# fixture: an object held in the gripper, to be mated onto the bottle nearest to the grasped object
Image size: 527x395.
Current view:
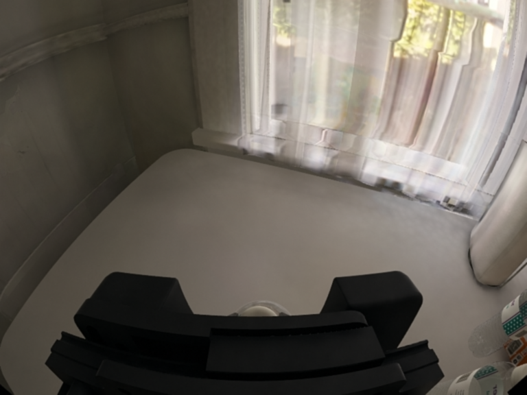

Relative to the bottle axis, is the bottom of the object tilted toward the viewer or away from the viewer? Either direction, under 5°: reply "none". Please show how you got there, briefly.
Bottom at (258, 326)
10 mm back along its center line: (258, 327)
If it were straight, that would be at (258, 321)
The difference has a component of 5.6 px toward the viewer
At about 1.43 px/mm, that's 5.6 / 1.43 = 3.9 mm
Its upper end leans asin(3.9 / 10) = 23° that way, so its bottom points away from the viewer
Answer: Away
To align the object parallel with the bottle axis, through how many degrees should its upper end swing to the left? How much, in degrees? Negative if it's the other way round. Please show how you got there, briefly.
Bottom at (258, 326)
10 mm back along its center line: (258, 327)
If it were straight, that would be at (258, 321)
The difference has a component of 0.1 px to the right
At about 1.58 px/mm, that's 0.1 / 1.58 = 0.1 mm
Its upper end leans asin(0.1 / 10) = 1° that way, so its bottom points to the left
Answer: 1
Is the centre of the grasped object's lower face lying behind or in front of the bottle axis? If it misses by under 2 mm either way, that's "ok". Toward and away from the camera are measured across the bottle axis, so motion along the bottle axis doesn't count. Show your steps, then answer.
Bottom at (258, 326), bottle at (261, 317)
Gap along the axis ≈ 8.4 mm
Pushed straight on, it lands at (258, 329)
Its miss has a component of 12.3 px toward the viewer
Scale that way ≈ 1.28 px/mm
Offset = 12.3 / 1.28 = 9.6 mm
Answer: In front
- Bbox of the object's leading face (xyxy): [237, 306, 279, 346]
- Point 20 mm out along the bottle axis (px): (261, 307)
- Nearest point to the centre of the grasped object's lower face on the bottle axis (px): (261, 313)
